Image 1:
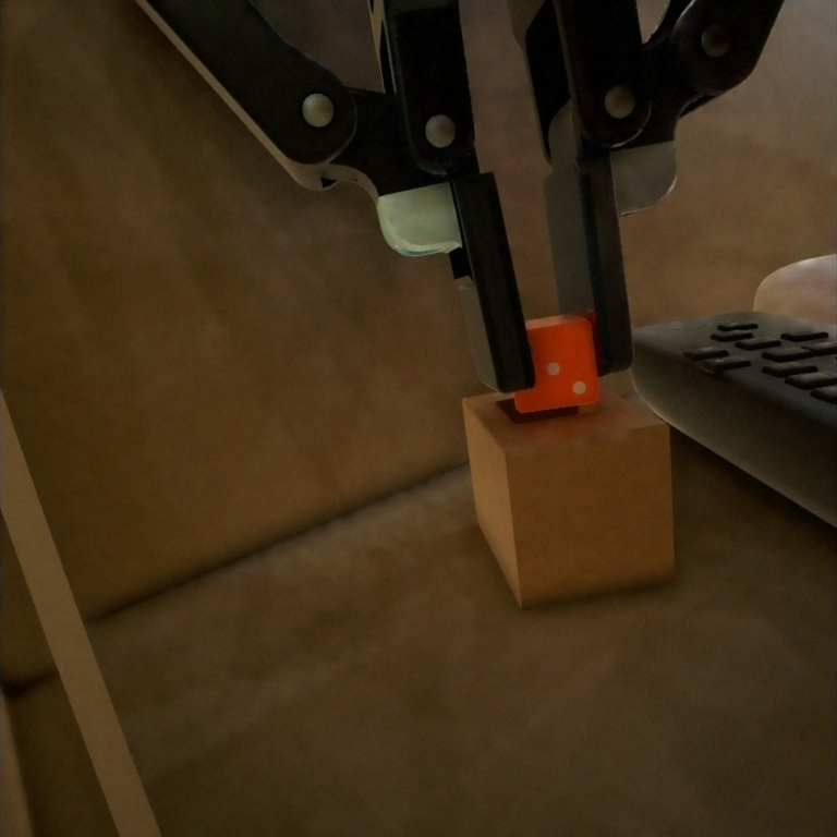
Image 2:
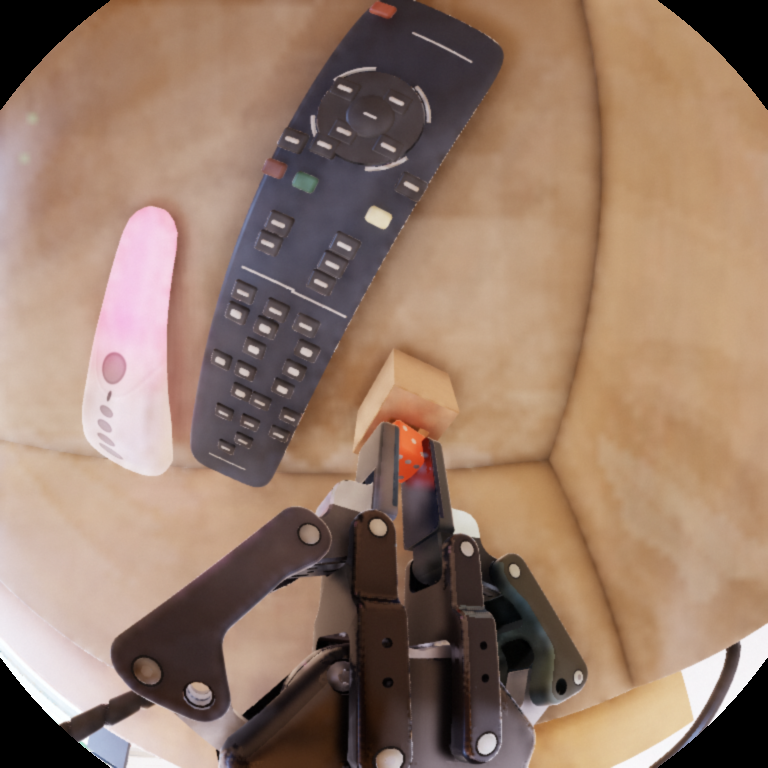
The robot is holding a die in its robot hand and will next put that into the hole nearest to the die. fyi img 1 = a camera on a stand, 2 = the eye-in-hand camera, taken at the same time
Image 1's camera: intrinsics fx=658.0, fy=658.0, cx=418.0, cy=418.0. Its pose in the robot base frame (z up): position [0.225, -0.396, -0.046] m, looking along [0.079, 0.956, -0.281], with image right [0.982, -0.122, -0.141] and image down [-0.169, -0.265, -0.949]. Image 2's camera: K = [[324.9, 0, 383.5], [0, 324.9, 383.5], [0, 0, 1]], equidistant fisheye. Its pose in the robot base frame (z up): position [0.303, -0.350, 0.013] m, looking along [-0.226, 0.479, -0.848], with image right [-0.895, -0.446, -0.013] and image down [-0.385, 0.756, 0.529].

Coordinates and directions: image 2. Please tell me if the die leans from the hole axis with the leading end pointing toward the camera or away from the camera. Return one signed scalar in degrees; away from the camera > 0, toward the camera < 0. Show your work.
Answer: Leading end at (399, 437)
10 mm back along its center line: (399, 456)
If it were straight, that would be at (399, 455)
The difference has a component of 1.2 px away from the camera
At about 1.91 px/mm, that's 1.2 / 1.91 = 0.6 mm
Its tail end leans asin(0.6 / 10) = 3° that way, so its leading end points toward the camera
Answer: -3

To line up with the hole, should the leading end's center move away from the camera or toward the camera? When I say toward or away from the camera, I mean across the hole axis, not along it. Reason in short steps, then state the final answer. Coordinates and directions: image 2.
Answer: Image 2: leading end at (399, 437), hole at (399, 439)
Image 1: leading end at (555, 400), hole at (547, 404)
Let g be the gap along the axis, d the offset away from image 2's camera, and s the offset to the right in image 2
s ≈ -0.3 mm
In image 2 it looks -0.7 mm out along the axis: 0.67 g + 0.75 d = -0.7
In image 1 it looks 0.8 mm out along the axis: 0.96 g + 0.2 d - 0.2 s = 0.8
Solving: g = 1.2 mm, d = -2.0 mm
Answer: away

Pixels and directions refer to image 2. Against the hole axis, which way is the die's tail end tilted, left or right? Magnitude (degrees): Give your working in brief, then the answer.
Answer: Leading end at (399, 437)
10 mm back along its center line: (399, 456)
If it were straight, that would be at (399, 455)
The difference has a component of 0.1 px right
At about 2.7 px/mm, that's 0.1 / 2.7 = 0.0 mm
Its tail end leans asin(0.0 / 10) = 0° that way
Answer: 0°

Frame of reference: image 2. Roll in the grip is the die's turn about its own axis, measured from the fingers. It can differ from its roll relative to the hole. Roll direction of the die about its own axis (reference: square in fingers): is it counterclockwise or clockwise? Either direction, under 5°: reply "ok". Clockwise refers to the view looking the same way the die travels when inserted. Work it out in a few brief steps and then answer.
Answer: Across its leading end, its midline runs from (384, 428) to (413, 446)
Square in the fingers, that would run from (381, 431) to (415, 443)
So it's rolled about 13° clockwise
Answer: clockwise

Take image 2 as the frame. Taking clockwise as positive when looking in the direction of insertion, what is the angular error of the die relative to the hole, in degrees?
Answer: 14°

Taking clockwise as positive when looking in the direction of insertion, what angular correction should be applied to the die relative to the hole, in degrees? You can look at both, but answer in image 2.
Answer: -14°
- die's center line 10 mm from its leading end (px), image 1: (548, 349)
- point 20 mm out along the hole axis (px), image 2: (401, 476)
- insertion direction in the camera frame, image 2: [0.01, -0.53, 0.85]
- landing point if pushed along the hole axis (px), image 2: (399, 435)
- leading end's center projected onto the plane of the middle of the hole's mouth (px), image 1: (556, 405)
